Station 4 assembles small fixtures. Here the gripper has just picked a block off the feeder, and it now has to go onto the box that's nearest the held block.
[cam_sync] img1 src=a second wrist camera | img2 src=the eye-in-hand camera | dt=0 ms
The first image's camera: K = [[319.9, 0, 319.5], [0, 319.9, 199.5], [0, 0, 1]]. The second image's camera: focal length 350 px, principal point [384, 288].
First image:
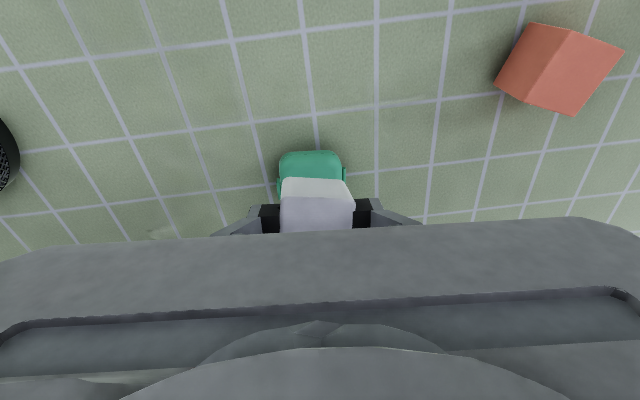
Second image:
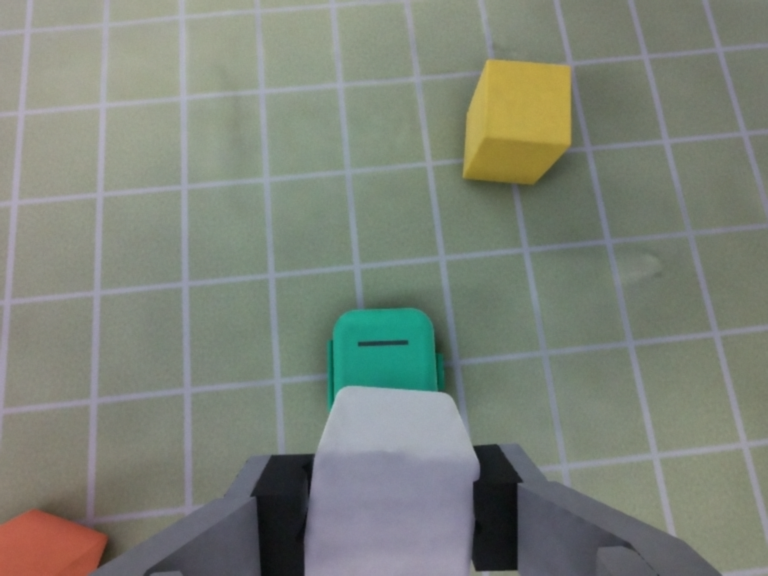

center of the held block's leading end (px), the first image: [312, 204]
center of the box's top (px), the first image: [312, 194]
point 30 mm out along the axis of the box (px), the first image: [314, 224]
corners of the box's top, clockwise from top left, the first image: [281, 165], [339, 161], [339, 219], [289, 222]
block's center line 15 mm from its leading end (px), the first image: [312, 218]
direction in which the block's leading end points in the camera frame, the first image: [-0.03, -0.43, 0.90]
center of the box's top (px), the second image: [384, 376]
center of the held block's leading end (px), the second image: [390, 445]
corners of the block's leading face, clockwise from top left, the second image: [336, 382], [454, 392], [443, 506], [325, 498]
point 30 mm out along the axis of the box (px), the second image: [385, 385]
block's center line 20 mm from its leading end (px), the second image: [395, 487]
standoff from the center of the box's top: 32.3 mm
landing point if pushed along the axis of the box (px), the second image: [388, 421]
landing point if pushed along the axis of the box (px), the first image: [310, 173]
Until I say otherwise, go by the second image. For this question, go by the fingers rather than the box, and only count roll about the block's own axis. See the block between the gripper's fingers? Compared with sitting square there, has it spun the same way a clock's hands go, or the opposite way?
It has spun the same way as a clock's hands, by 7°.
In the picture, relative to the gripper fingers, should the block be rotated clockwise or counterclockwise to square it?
It should be rotated counterclockwise.
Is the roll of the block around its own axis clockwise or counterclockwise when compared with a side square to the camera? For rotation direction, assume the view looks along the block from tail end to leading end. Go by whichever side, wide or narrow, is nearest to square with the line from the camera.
clockwise
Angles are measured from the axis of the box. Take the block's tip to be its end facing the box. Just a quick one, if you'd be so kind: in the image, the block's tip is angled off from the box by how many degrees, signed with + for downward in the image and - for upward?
-11°
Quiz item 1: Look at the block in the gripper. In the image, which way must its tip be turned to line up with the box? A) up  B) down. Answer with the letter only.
B
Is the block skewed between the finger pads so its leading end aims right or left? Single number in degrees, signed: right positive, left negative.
0
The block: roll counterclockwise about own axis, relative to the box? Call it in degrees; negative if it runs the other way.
-7
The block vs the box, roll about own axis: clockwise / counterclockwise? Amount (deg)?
7° clockwise
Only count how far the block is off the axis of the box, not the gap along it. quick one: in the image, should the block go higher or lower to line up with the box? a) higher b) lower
a
